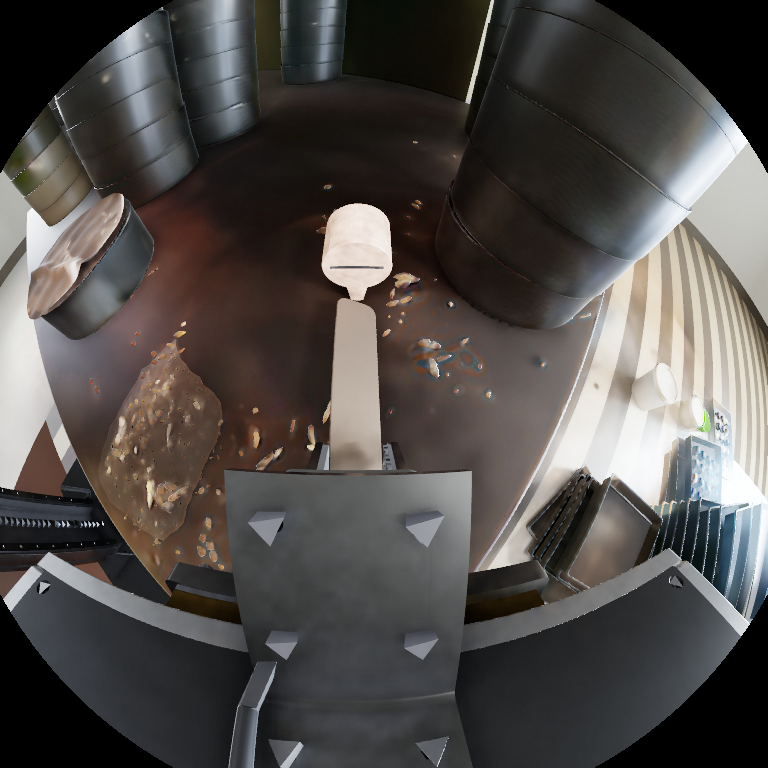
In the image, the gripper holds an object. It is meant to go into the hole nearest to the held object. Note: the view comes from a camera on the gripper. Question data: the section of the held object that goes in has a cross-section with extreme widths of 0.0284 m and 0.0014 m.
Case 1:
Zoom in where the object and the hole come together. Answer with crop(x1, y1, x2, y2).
crop(240, 200, 480, 440)
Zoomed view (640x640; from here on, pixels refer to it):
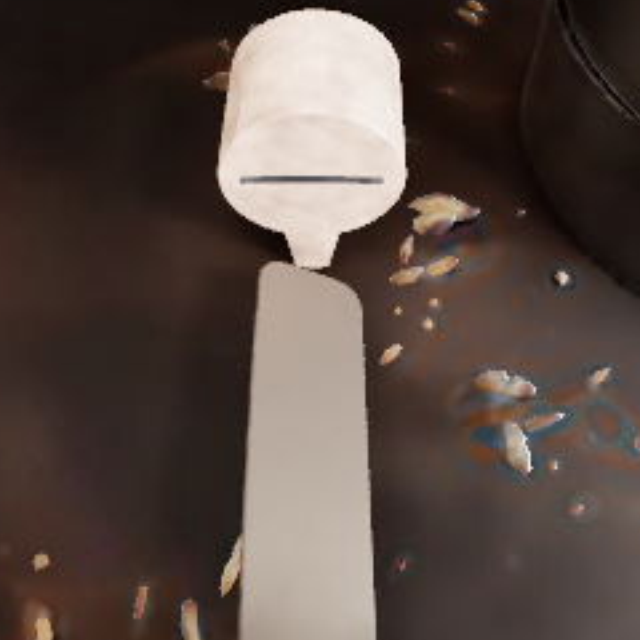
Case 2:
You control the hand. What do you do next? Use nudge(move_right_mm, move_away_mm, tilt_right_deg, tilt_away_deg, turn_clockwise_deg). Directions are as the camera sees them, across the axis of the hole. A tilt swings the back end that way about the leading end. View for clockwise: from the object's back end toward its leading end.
nudge(-0.6, -17.9, 0, 7, -27)
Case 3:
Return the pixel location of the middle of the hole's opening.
(311, 179)
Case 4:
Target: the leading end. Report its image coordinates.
(311, 272)
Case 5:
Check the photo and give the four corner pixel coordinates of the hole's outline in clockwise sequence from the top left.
(251, 177), (371, 177), (371, 183), (252, 182)
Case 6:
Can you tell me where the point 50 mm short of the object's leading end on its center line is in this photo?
(309, 443)
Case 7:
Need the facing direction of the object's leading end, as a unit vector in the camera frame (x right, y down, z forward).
[-0.04, -0.89, 0.45]
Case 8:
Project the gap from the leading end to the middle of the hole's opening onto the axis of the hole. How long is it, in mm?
15.7 mm
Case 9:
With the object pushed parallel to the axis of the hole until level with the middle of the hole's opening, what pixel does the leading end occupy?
(312, 224)
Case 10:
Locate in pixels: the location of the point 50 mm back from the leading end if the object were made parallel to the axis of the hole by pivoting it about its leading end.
(309, 455)
